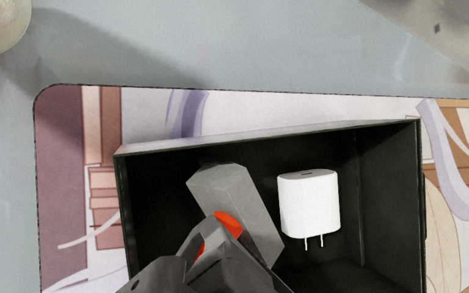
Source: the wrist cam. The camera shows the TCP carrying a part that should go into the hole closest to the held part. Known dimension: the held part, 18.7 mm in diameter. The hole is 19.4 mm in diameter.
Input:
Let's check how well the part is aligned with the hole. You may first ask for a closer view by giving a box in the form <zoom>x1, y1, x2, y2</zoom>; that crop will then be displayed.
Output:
<zoom>170, 170, 270, 270</zoom>
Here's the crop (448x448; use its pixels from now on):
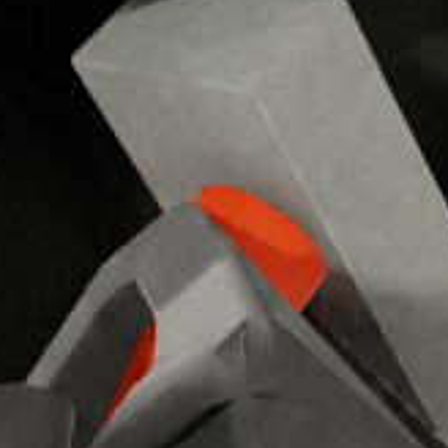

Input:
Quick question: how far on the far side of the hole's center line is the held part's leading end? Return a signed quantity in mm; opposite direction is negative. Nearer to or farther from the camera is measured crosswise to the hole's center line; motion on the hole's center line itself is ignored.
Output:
-3

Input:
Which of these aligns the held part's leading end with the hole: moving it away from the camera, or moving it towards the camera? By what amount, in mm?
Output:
Away, 3 mm

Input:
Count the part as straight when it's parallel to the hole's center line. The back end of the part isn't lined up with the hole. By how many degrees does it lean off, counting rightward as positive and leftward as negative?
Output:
+3.7°

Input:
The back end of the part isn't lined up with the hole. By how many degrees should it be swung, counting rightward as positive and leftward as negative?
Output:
-3.7°

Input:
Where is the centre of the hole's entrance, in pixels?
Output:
(259, 240)

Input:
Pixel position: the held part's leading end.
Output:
(261, 237)

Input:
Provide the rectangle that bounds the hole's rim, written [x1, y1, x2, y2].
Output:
[198, 185, 323, 294]

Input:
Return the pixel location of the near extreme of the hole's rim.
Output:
(280, 214)

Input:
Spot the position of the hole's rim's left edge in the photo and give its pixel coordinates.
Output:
(200, 190)

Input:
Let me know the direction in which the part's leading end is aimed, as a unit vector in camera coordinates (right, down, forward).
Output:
[0.52, -0.64, 0.57]

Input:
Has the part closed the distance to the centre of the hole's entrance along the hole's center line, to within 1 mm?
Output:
Yes

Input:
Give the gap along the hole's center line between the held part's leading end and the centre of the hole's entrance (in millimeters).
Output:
1 mm

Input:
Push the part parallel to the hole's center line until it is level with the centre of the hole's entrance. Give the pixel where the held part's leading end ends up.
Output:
(264, 233)
